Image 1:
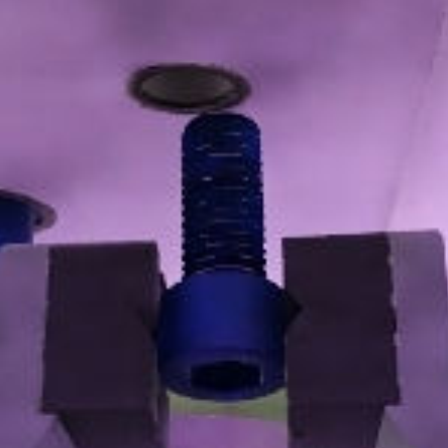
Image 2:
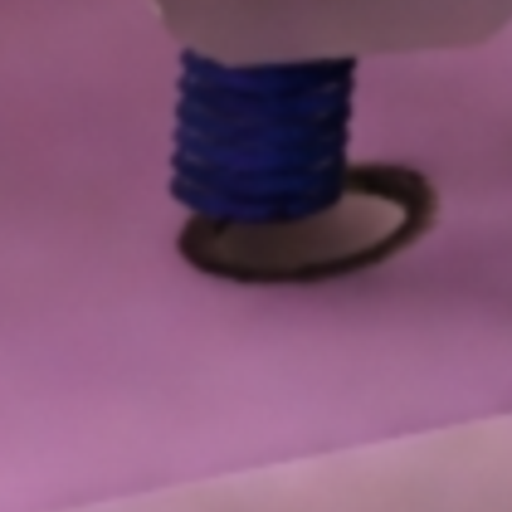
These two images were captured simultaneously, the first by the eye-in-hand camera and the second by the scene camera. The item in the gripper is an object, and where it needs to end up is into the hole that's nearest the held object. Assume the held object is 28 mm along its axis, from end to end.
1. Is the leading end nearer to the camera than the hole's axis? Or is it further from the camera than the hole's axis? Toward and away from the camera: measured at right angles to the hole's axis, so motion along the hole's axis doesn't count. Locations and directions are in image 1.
further
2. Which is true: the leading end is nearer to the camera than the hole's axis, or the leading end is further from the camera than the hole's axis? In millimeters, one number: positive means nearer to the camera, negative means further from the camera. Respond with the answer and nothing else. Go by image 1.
-2
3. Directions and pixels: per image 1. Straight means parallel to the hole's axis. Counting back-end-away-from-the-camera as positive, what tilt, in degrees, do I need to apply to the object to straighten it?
14 degrees
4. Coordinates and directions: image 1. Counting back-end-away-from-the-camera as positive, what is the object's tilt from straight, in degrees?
-14 degrees
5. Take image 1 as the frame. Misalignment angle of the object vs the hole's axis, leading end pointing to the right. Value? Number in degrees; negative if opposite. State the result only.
0
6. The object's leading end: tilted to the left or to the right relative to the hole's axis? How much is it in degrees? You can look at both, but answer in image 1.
0 degrees
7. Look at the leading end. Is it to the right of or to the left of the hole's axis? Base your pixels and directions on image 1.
right
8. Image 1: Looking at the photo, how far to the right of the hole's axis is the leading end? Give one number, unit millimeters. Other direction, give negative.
3
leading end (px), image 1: (220, 131)
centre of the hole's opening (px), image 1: (186, 89)
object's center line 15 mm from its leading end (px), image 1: (221, 256)
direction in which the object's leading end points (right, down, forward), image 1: [0.01, -0.87, 0.49]
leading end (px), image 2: (256, 192)
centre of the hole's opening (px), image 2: (309, 221)
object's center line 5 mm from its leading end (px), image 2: (264, 93)
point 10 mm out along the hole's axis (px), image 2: (276, 29)
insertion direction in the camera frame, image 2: [0.12, 0.86, 0.49]
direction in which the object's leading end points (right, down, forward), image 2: [-0.11, 0.89, 0.45]
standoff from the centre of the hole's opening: 4 mm
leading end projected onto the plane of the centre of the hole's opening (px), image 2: (268, 261)
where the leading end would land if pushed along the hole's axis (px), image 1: (220, 99)
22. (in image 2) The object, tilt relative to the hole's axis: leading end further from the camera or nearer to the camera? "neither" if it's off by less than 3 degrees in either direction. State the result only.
neither
